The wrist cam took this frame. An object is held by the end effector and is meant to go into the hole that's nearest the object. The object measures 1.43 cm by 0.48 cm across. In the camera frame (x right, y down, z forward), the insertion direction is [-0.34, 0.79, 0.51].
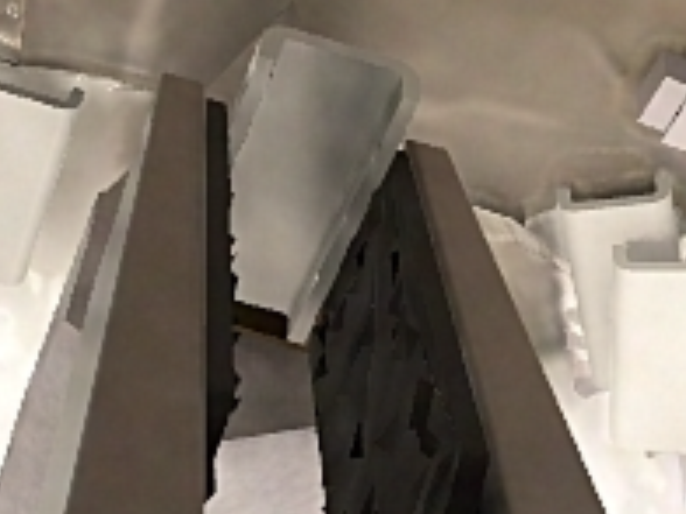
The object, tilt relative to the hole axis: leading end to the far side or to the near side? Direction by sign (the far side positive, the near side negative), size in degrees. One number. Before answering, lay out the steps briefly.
Leading end at (233, 305)
30 mm back along its center line: (335, 74)
If it were straight, that would be at (338, 68)
The difference has a component of 6.5 px to the near side
At about 6.92 px/mm, that's 6.5 / 6.92 = 0.9 mm
Its tail end leans asin(0.9 / 30) = 2° that way, so its leading end points to the far side
So: +2

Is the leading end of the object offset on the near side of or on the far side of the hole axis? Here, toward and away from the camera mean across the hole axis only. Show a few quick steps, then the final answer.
Leading end at (233, 305), hole at (238, 299)
Gap along the axis ≈ 2.8 mm
Pushed straight in, it lands at (224, 326)
Its miss has a component of 29.6 px to the near side
Scale that way ≈ 7.48 px/mm
Offset = 29.6 / 7.48 = 4.0 mm
So: Near side

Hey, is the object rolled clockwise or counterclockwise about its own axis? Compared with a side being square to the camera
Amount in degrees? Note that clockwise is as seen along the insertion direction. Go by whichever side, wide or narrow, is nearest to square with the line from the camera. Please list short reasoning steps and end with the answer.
Across its leading end, its midline runs from (160, 286) to (305, 325)
Square to the camera, that would run from (164, 274) to (303, 336)
So it's rolled about 12° counterclockwise
So: Counterclockwise, 12°

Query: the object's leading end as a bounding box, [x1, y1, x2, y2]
[158, 273, 305, 343]

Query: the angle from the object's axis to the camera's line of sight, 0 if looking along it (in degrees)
44°

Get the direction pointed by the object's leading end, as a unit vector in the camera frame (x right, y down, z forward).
[-0.33, 0.78, 0.53]

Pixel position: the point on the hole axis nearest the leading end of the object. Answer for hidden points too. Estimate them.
(247, 279)

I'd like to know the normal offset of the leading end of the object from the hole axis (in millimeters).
4.0 mm

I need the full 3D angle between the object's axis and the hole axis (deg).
2°
